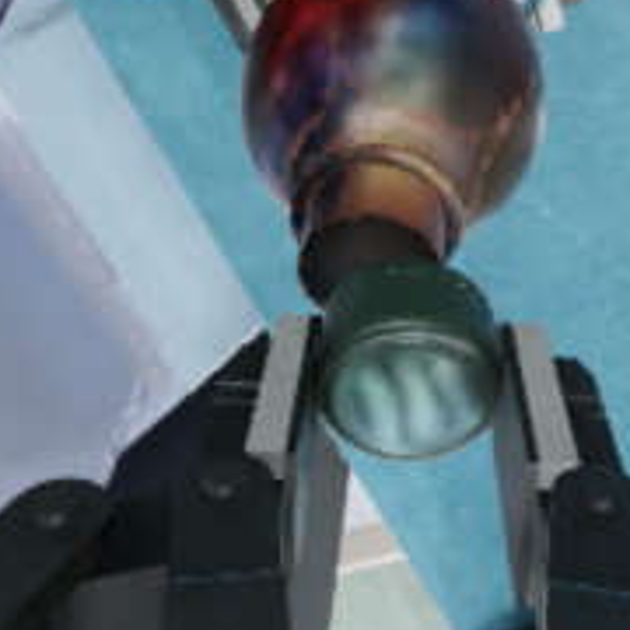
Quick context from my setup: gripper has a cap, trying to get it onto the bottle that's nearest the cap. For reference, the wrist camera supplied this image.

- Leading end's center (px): [409, 327]
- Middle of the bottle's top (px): [369, 271]
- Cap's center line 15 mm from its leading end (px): [408, 395]
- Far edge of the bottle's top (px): [364, 327]
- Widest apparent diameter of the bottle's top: 146 px
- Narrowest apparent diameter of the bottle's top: 114 px
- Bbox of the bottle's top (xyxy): [296, 212, 442, 327]
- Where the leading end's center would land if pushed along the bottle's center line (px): [412, 283]
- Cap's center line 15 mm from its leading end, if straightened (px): [403, 396]

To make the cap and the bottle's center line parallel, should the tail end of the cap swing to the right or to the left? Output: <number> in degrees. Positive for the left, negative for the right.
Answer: 3

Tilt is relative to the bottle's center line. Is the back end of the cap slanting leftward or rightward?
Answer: It slants rightward.

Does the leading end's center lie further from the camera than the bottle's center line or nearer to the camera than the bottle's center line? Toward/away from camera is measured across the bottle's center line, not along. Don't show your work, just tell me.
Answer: Further
